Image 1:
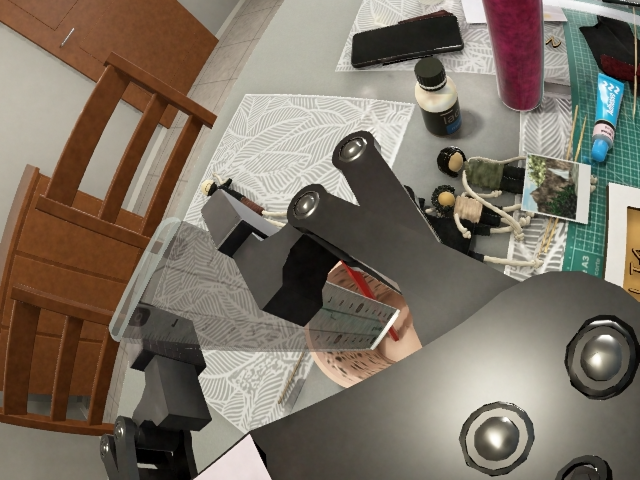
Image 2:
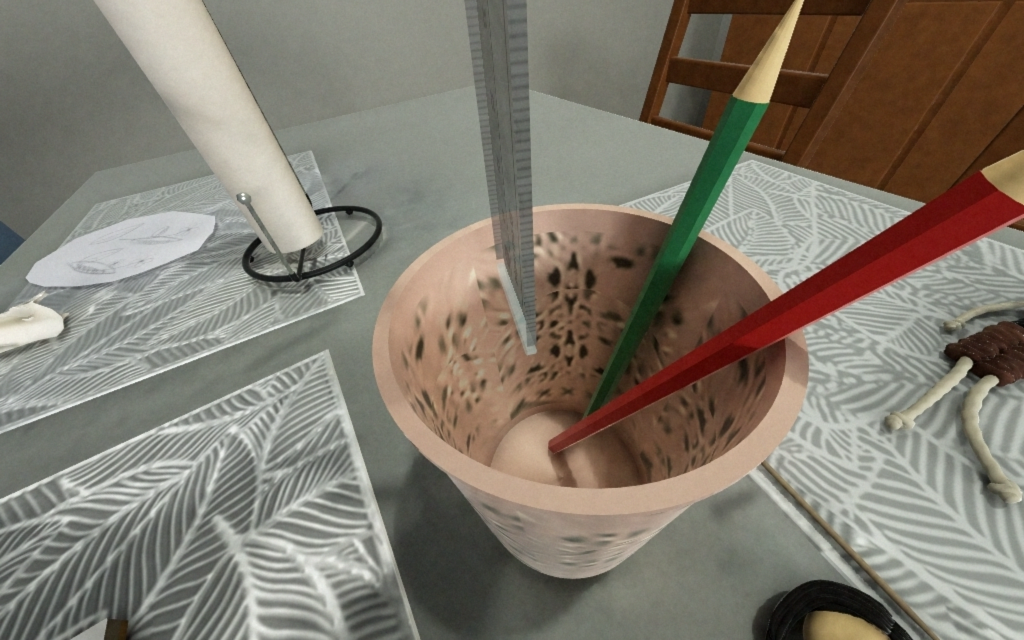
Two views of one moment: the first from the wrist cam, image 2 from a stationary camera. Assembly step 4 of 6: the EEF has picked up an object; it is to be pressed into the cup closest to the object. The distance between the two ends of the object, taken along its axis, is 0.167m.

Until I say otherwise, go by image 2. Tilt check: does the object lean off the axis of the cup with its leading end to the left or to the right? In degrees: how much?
1° left
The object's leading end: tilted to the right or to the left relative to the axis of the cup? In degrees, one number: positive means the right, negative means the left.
-1
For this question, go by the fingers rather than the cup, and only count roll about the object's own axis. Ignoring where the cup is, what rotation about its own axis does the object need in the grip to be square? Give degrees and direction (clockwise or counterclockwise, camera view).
9° clockwise
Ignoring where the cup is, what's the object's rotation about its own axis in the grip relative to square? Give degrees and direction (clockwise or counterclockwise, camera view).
9° counterclockwise
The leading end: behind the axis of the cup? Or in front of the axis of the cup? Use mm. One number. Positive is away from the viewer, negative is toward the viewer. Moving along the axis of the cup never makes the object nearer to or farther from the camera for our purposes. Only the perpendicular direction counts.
-5.8
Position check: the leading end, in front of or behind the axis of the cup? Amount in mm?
5.8 mm in front
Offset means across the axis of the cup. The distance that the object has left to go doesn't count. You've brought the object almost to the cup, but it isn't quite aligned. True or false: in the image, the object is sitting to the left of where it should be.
True
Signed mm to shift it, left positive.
-12.8 mm
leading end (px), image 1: [386, 330]
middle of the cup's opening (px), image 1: [368, 320]
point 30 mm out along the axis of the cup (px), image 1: [351, 317]
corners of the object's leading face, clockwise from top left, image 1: [398, 310], [400, 311], [374, 349], [372, 347]
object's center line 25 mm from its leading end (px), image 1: [373, 328]
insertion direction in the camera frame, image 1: [0.45, 0.27, 0.85]
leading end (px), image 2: [514, 310]
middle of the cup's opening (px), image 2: [570, 296]
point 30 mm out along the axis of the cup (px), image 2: [575, 168]
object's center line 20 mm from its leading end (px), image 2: [507, 232]
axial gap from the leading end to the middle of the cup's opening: 1.7 mm
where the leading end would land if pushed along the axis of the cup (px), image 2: [515, 316]
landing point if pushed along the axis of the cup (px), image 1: [387, 330]
